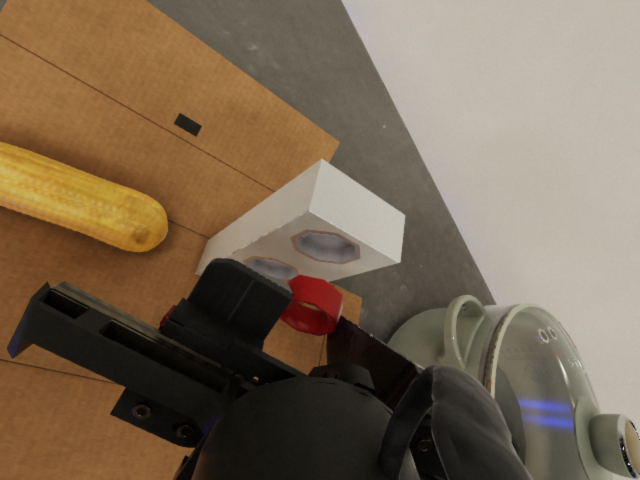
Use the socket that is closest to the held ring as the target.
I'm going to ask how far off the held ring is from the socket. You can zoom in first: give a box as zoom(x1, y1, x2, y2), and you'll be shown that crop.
zoom(210, 170, 380, 340)
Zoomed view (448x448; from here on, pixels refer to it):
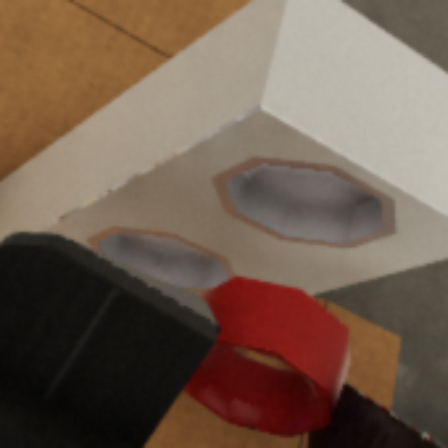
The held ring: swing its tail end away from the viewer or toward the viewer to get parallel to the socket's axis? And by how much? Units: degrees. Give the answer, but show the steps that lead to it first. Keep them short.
If it were straight, the held ring would be seen about 72° from end-on
It's seen about 58° from end-on
Its tail end leans 72 - 58 = 14° toward the viewer, so its leading end points away from the viewer
=> Away, 14°
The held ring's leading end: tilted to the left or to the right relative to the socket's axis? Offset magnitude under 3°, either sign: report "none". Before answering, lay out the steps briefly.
Leading end at [274, 329]
10 mm back along its center line: [259, 369]
If it were straight, that would be at [264, 376]
The difference has a component of 6.2 px to the left
At about 4.98 px/mm, that's 6.2 / 4.98 = 1.2 mm
Its tail end leans asin(1.2 / 10) = 7° that way, so its leading end points to the right
=> Right
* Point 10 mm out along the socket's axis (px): [296, 247]
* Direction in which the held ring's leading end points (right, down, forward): [0.29, -0.70, 0.65]
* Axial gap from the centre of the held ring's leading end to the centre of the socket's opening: 27.8 mm
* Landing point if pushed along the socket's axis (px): [300, 210]
